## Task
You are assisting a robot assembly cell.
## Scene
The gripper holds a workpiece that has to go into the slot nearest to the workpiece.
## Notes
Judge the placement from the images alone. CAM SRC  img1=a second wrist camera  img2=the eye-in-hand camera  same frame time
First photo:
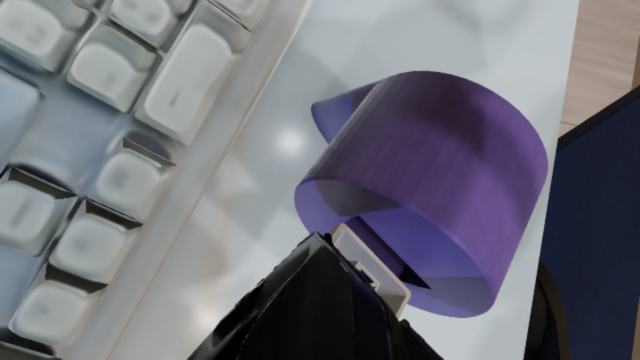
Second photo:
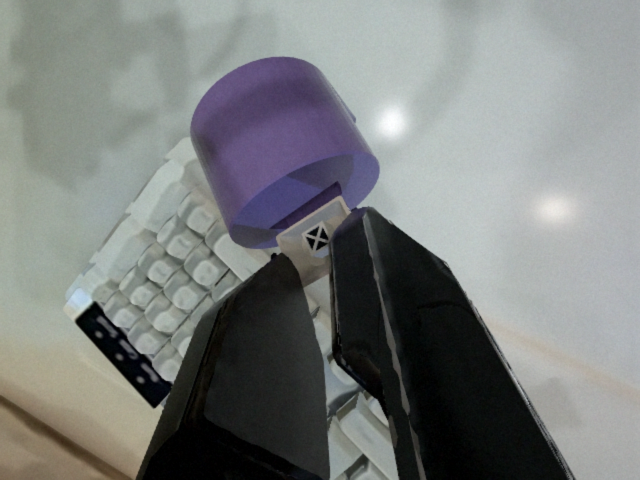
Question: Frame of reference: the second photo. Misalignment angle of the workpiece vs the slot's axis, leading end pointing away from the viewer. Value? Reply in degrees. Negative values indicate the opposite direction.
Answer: 1.8
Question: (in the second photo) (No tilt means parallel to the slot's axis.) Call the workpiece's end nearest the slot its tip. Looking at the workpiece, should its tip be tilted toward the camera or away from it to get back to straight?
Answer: toward
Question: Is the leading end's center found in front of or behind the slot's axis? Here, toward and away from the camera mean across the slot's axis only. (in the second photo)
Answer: Behind
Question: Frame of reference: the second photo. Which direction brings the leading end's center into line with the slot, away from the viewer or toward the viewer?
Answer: Toward
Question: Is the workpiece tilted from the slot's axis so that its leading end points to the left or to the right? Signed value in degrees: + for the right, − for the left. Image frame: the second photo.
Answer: 2.1
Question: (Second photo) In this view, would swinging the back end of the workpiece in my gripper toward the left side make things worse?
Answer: Yes
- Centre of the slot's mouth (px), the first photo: (382, 253)
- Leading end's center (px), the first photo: (366, 258)
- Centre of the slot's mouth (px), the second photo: (309, 208)
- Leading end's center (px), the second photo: (313, 219)
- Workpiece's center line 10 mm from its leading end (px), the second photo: (326, 248)
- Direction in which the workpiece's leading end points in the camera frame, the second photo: [-0.40, -0.86, 0.32]
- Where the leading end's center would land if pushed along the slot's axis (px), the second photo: (309, 212)
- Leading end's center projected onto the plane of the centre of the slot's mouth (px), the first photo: (371, 250)
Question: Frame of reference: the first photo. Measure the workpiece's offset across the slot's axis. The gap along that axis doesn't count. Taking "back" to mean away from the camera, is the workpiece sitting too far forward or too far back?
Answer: too far back
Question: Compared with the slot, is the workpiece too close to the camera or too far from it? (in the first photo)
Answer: Too far
